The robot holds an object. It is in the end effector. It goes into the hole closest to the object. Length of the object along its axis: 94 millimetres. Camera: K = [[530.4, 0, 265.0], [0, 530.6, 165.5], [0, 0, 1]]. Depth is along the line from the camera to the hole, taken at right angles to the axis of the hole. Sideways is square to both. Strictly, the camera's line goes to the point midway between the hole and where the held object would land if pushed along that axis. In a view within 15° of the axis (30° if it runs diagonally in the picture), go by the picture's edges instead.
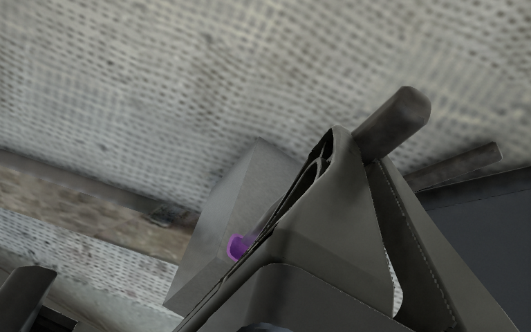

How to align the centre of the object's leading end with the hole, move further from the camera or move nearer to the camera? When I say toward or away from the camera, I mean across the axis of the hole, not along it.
Nearer

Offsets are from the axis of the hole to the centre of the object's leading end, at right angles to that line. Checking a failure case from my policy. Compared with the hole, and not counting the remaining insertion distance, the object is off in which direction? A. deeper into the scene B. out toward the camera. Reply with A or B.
A

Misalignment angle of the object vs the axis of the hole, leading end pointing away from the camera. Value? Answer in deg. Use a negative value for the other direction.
11

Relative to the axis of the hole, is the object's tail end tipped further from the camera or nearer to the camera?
Nearer

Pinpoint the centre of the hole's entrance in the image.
(242, 250)

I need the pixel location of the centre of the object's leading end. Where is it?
(248, 244)

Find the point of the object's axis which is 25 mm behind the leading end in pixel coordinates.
(279, 218)

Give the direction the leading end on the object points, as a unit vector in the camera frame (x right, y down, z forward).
[-0.43, 0.46, 0.78]

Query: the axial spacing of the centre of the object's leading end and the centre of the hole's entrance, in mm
2.6 mm

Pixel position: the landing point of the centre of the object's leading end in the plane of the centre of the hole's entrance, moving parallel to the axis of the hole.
(245, 247)

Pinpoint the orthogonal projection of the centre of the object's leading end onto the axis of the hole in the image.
(246, 247)
